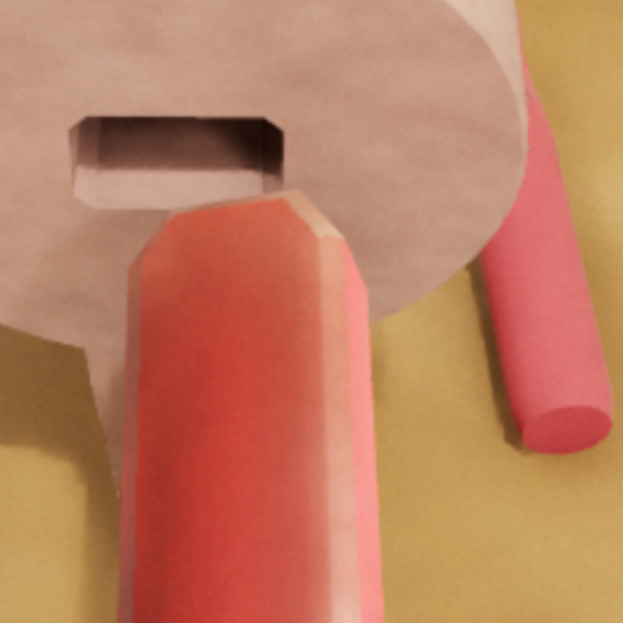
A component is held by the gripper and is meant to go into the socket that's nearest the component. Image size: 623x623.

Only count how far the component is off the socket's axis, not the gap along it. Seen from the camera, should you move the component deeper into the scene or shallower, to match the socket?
Deeper
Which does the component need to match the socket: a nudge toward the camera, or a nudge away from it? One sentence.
It needs a nudge away from the camera.
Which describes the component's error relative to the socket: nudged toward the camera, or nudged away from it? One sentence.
It's nudged toward the camera.
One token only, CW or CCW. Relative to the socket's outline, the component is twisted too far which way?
CCW
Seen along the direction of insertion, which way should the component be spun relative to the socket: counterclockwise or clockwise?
It should be spun clockwise.
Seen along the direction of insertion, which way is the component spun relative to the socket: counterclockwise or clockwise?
It's spun counterclockwise.
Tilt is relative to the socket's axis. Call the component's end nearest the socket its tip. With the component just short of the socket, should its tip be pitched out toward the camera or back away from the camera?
Back away from the camera
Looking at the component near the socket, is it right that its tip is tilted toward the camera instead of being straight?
Yes
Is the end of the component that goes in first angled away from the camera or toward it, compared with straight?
toward
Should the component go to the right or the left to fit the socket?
It should go to the left.
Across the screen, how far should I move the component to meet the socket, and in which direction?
7 mm to the left
